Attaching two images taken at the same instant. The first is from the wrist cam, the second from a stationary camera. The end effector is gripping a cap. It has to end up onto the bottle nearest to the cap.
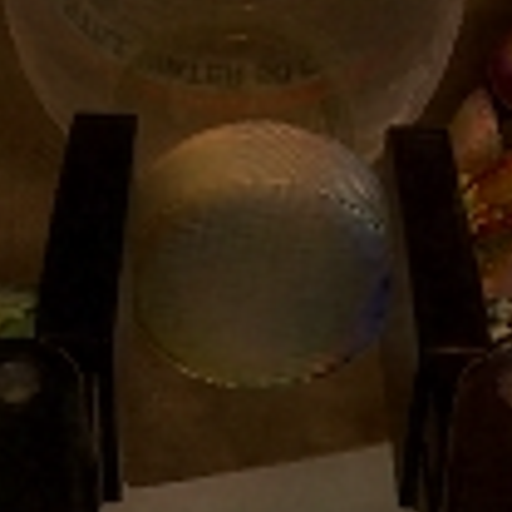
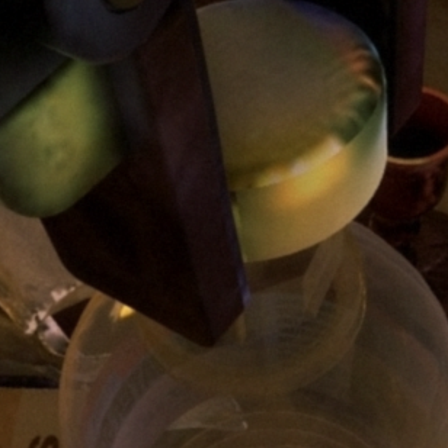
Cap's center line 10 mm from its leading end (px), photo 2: (238, 86)
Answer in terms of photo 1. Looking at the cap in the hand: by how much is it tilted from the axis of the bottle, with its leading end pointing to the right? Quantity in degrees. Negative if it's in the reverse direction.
-0.2
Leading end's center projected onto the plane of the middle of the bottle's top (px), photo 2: (254, 207)
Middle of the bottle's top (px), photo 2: (238, 225)
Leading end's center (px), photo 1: (259, 231)
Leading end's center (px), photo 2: (250, 160)
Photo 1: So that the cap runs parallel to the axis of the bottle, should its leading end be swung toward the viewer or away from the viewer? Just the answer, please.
Toward
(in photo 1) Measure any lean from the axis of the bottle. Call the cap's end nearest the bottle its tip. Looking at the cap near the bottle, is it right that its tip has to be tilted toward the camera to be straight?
Yes
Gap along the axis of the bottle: 8 mm
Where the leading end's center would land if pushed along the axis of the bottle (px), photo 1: (258, 186)
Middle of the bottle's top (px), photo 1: (230, 185)
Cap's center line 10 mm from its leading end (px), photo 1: (261, 291)
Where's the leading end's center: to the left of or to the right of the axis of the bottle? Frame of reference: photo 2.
Right
